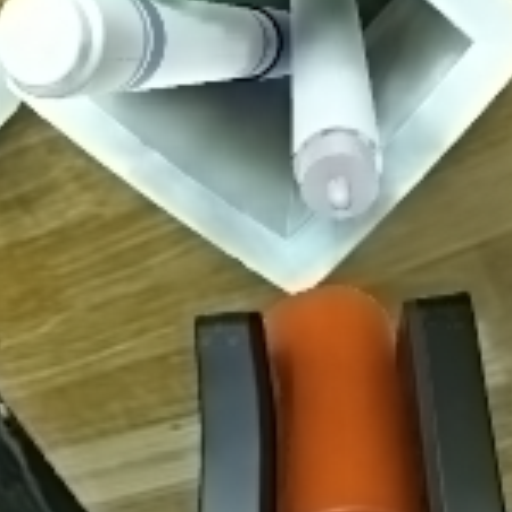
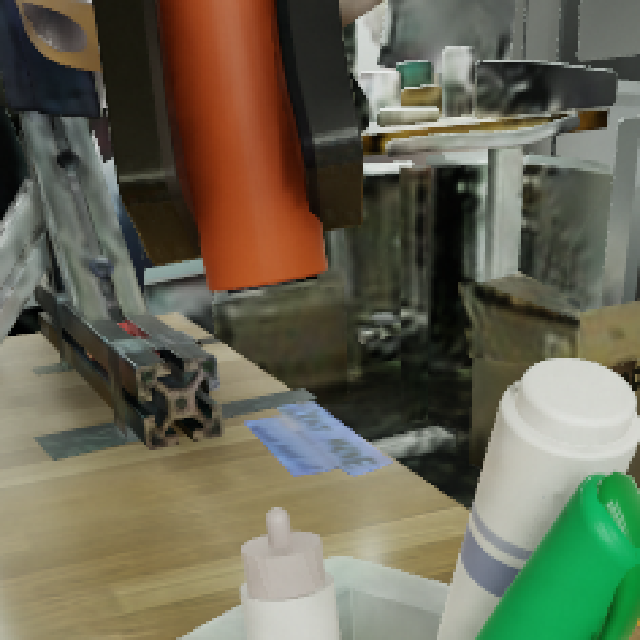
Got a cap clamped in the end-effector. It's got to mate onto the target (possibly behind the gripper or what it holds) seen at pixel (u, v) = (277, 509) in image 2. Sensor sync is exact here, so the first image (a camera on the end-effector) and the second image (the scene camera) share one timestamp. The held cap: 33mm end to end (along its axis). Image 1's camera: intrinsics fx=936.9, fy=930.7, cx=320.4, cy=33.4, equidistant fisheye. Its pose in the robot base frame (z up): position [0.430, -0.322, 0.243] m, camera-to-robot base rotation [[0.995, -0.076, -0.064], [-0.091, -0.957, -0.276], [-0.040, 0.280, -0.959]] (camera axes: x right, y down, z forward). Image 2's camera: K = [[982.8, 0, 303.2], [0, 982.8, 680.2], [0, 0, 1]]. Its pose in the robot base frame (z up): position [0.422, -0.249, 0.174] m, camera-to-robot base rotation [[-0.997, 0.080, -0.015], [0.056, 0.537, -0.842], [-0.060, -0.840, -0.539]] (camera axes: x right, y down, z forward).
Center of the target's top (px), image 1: (340, 204)
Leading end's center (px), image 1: (326, 335)
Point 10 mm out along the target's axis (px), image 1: (339, 236)
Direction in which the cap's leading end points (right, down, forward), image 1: [-0.06, -0.39, 0.92]
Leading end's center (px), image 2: (268, 280)
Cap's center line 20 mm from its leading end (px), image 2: (239, 106)
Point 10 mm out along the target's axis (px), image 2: (271, 443)
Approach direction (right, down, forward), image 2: [0.06, 0.84, 0.54]
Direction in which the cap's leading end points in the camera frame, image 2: [0.16, 0.89, 0.43]
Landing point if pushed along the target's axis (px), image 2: (284, 503)
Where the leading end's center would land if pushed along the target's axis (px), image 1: (333, 217)
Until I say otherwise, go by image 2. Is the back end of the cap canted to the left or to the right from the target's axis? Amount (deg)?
5° left
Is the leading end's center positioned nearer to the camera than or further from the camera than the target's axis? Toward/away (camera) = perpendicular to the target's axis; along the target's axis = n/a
Further
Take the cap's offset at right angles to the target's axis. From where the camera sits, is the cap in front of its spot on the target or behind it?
behind
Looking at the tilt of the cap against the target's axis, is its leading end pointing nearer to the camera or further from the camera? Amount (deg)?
7° nearer
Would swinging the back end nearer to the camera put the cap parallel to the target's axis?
Yes
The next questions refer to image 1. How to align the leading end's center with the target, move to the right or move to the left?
Right
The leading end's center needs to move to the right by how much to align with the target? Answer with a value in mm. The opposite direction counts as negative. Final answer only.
1
